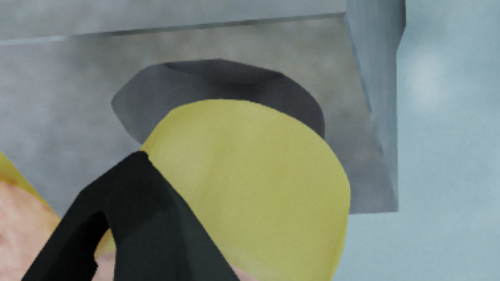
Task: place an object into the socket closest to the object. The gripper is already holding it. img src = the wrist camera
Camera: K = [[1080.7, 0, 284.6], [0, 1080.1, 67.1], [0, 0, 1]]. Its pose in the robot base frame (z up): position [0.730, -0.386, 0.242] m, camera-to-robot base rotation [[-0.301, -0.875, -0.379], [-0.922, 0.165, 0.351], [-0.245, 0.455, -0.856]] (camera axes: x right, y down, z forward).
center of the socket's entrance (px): (222, 117)
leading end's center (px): (254, 157)
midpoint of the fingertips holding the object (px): (191, 228)
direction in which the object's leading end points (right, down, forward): [0.26, -0.72, 0.65]
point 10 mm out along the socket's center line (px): (217, 165)
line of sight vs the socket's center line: 60 deg
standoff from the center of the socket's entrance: 10 mm
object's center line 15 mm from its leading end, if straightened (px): (249, 236)
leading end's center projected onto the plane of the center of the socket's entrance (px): (258, 106)

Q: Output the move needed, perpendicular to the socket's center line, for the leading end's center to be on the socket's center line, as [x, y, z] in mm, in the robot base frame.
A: [-1.3, 7.9, -0.7]

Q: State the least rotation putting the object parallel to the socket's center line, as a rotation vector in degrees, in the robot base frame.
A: [7, -13, 4]

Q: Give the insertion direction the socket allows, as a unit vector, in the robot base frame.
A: [0.52, 0.01, -0.85]

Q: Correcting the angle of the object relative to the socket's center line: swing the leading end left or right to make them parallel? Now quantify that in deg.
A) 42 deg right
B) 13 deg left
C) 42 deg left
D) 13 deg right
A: B

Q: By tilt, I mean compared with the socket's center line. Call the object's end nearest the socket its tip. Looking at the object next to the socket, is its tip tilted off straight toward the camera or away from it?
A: Its tip is tilted off away from the camera.

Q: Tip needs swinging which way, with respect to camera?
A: Toward the camera.

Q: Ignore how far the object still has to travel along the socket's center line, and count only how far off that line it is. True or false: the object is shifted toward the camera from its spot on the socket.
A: True

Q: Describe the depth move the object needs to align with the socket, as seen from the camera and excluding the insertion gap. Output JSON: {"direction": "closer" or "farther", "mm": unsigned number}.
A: {"direction": "farther", "mm": 5}
